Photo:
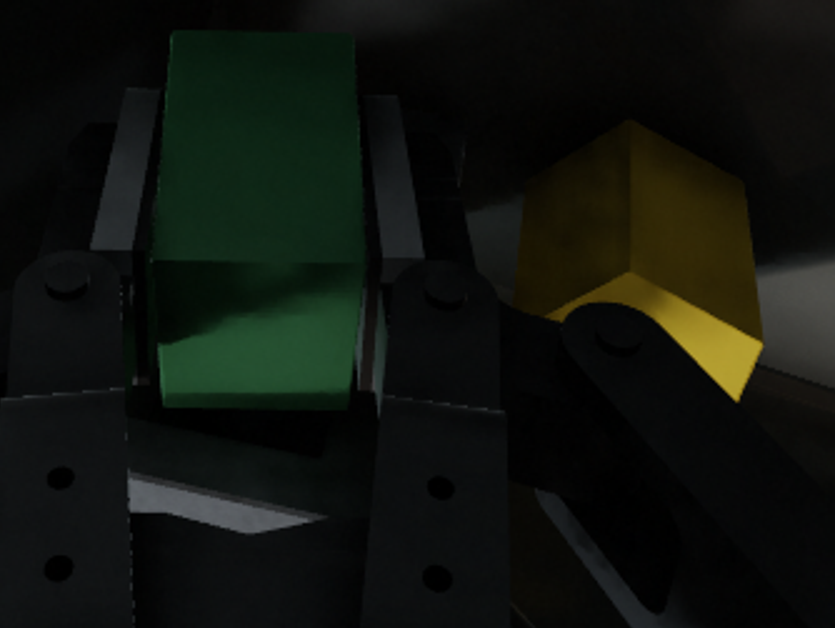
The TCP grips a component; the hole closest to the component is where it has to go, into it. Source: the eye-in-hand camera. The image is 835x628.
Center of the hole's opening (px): [255, 326]
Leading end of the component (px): [257, 289]
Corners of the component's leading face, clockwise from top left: [179, 184], [338, 187], [348, 412], [162, 409]
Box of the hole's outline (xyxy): [121, 218, 369, 459]
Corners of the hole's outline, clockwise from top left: [202, 218], [369, 249], [321, 459], [121, 415]
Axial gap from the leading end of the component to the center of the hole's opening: 5.8 mm
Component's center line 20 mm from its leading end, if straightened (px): [259, 189]
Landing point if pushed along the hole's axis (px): [256, 316]

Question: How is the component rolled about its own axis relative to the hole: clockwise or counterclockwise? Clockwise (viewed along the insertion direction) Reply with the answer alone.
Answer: Counterclockwise

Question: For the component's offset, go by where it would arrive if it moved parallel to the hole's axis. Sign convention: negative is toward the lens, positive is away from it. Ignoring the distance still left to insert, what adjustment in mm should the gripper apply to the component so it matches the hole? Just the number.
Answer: -1.9

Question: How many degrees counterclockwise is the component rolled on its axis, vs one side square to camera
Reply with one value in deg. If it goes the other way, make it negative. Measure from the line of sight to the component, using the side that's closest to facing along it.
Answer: 0

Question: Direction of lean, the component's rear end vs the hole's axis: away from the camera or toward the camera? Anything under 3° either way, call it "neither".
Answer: Toward

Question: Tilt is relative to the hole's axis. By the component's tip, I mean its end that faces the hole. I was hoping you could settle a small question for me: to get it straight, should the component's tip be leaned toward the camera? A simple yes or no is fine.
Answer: Yes
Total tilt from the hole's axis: 12°
